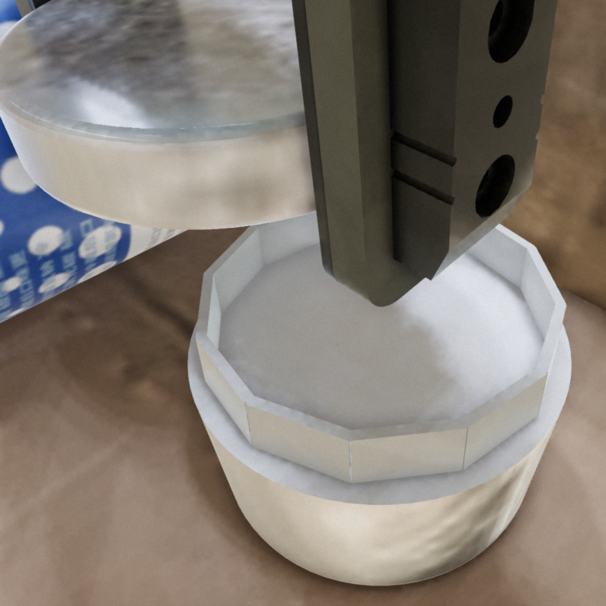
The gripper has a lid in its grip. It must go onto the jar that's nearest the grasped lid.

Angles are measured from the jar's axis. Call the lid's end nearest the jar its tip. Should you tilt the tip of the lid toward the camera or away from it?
toward
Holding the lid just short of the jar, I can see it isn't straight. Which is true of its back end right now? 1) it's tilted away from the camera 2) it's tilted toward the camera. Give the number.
2
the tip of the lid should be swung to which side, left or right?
left
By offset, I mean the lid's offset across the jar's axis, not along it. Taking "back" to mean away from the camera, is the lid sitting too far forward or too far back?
too far back
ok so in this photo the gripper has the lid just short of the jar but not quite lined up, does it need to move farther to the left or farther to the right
farther to the right
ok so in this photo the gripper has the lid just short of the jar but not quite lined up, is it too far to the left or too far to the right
too far to the left
